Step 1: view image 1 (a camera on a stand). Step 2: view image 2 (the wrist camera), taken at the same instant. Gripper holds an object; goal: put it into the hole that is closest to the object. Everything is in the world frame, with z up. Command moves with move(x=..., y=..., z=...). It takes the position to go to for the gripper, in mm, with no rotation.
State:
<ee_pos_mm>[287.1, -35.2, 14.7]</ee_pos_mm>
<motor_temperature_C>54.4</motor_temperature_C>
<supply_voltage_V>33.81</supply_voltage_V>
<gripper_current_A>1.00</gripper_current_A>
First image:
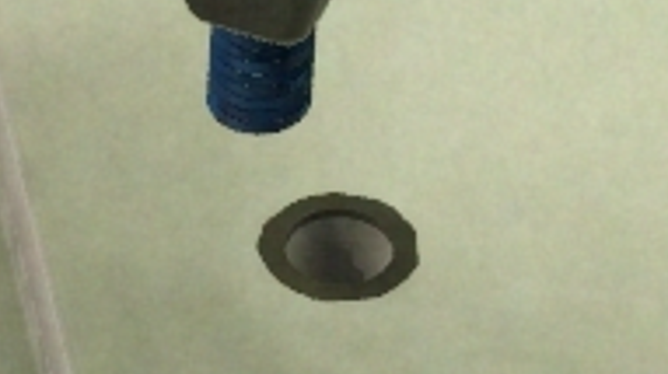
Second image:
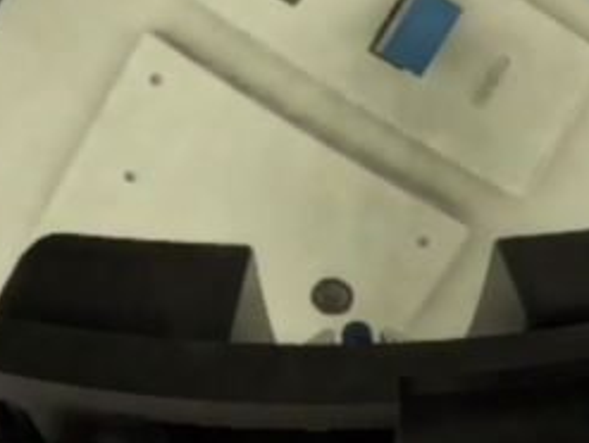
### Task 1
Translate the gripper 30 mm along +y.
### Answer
move(x=287.1, y=-5.2, z=14.7)

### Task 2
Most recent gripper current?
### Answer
1.00 A
